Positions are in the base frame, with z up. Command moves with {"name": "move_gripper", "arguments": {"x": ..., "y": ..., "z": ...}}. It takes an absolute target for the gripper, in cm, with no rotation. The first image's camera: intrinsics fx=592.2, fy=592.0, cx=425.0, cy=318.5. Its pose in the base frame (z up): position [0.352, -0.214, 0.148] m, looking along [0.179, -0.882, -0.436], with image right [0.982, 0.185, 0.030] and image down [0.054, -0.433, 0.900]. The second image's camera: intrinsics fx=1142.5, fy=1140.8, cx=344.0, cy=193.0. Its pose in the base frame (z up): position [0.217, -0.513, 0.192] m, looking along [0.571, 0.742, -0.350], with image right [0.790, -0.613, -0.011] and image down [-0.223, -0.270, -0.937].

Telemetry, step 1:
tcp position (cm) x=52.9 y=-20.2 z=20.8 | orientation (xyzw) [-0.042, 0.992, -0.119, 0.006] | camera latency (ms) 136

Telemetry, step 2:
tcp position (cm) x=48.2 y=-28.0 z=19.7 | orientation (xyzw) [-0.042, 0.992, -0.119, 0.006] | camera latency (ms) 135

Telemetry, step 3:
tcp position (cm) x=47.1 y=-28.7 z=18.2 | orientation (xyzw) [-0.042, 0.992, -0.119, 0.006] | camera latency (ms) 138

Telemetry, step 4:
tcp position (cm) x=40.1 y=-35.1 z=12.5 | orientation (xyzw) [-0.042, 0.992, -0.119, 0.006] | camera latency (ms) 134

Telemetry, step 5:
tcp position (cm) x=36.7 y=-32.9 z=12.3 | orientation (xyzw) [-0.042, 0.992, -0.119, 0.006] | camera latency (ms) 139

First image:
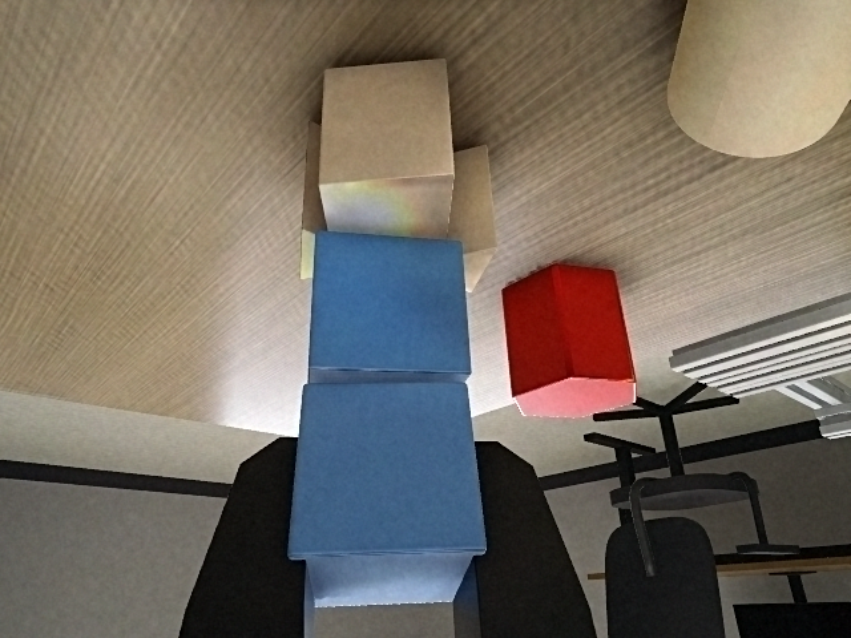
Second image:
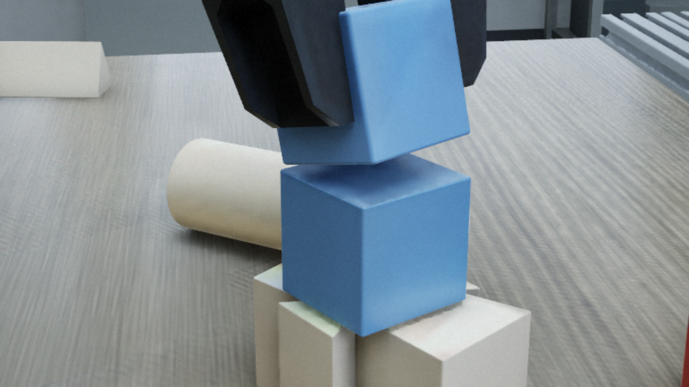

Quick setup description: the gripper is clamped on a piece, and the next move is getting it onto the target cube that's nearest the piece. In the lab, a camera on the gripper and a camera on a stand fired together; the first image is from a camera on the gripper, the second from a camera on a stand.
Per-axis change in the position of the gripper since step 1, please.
x=-16.2 y=-12.7 z=-8.5

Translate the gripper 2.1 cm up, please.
{"name": "move_gripper", "arguments": {"x": 36.7, "y": -32.9, "z": 14.4}}

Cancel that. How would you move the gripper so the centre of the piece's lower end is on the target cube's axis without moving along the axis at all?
{"name": "move_gripper", "arguments": {"x": 36.7, "y": -32.9, "z": 12.3}}
